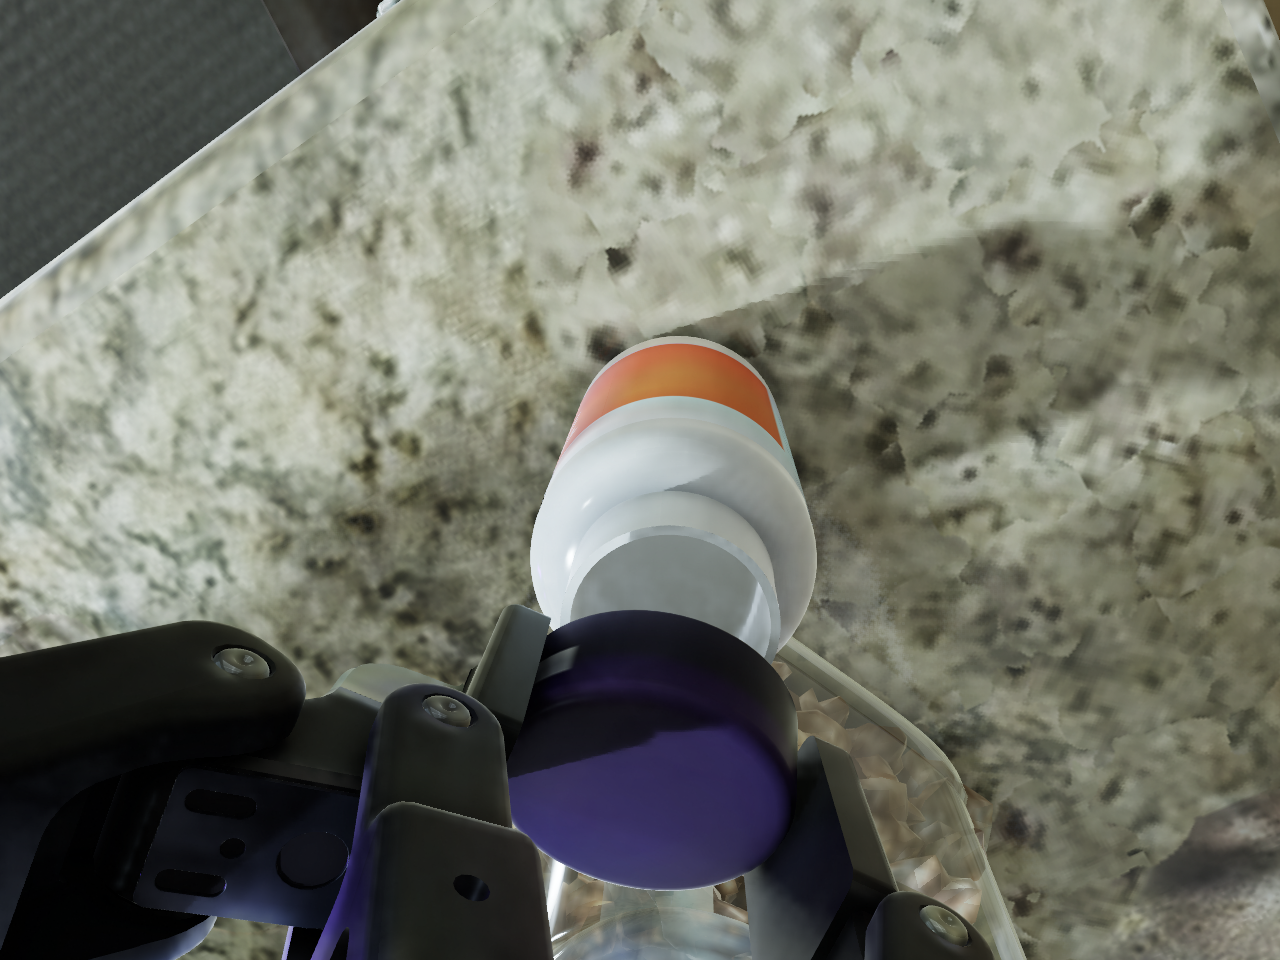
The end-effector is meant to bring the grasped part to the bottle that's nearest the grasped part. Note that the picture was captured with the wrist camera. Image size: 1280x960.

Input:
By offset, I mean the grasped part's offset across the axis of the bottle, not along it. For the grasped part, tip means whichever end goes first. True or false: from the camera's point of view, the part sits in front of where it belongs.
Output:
False
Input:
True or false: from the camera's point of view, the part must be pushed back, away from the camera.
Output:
False
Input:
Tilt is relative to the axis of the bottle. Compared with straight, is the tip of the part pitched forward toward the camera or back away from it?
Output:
The tip is pitched forward toward the camera.
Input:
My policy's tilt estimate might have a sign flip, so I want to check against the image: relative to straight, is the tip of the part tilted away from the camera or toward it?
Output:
The tip is tilted toward the camera.
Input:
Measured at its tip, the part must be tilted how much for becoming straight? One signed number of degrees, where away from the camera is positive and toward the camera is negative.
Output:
+15.0°
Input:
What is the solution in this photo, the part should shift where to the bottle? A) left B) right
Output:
B
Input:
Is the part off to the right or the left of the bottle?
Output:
It's off to the left.
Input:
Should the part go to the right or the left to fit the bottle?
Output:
It should go to the right.
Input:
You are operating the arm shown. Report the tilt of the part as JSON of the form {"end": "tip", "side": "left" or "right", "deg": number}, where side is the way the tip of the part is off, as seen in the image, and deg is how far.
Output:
{"end": "tip", "side": "right", "deg": 5.2}
